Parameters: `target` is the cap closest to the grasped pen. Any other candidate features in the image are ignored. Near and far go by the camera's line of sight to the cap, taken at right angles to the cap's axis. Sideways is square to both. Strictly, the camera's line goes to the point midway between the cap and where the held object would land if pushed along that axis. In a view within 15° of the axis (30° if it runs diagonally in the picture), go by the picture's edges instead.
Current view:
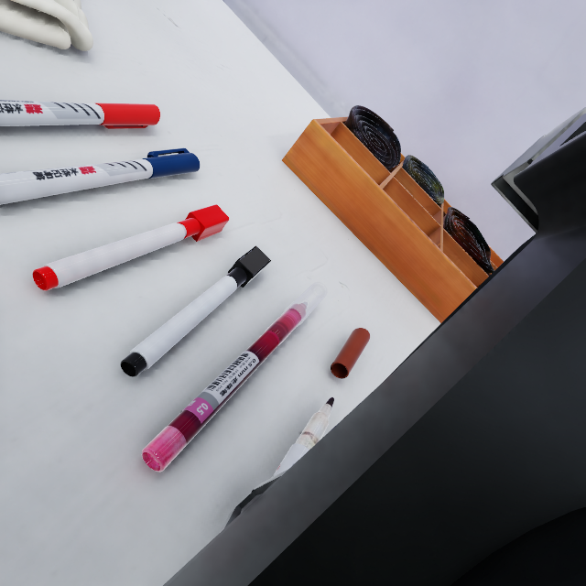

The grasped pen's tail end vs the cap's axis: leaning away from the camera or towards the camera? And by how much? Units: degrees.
0°
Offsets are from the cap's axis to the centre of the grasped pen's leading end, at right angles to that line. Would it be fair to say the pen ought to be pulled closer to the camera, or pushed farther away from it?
pushed
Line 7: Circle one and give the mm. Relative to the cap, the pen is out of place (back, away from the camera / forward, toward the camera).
Forward, toward the camera, 2.3 mm
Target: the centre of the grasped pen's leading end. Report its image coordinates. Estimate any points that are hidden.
(332, 398)
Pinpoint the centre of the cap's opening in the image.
(339, 370)
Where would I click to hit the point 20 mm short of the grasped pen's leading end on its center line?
(317, 425)
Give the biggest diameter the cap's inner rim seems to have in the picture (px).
17
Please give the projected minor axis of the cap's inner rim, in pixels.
13
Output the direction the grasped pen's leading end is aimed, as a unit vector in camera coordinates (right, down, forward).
[0.45, -0.38, 0.81]
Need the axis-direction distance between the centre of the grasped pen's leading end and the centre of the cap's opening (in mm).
23.0
